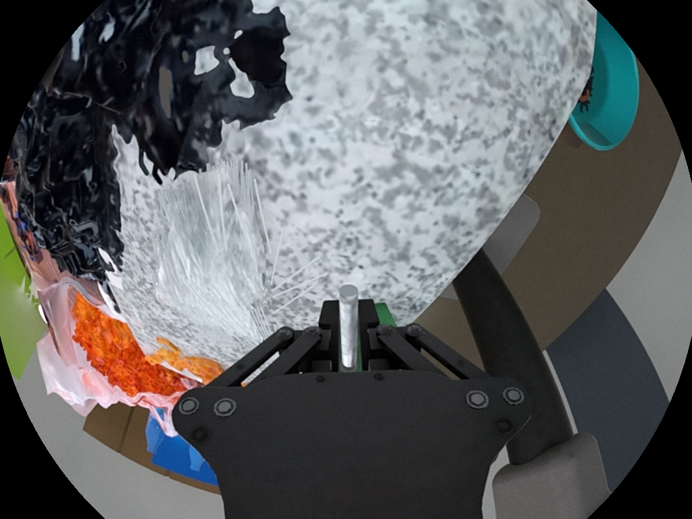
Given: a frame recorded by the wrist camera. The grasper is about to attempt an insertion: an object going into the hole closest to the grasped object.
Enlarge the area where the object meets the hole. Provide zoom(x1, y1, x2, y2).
zoom(290, 300, 390, 400)
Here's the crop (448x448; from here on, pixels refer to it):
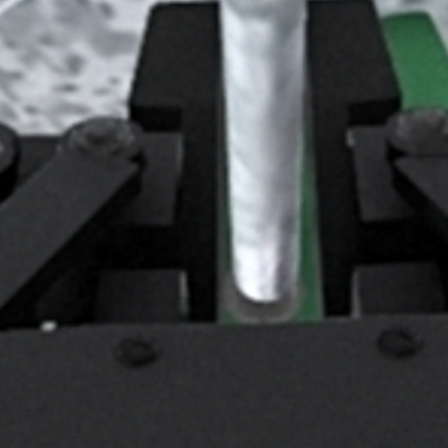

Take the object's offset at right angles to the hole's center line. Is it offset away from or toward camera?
Toward

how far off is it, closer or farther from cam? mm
closer, 2.1 mm

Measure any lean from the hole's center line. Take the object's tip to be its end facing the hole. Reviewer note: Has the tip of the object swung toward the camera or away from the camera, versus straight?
The tip has swung 5° toward the camera.
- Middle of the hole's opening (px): (263, 291)
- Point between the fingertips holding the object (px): (263, 44)
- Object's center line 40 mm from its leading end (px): (264, 63)
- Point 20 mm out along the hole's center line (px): (262, 218)
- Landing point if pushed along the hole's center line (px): (266, 304)
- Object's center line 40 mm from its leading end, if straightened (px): (264, 88)
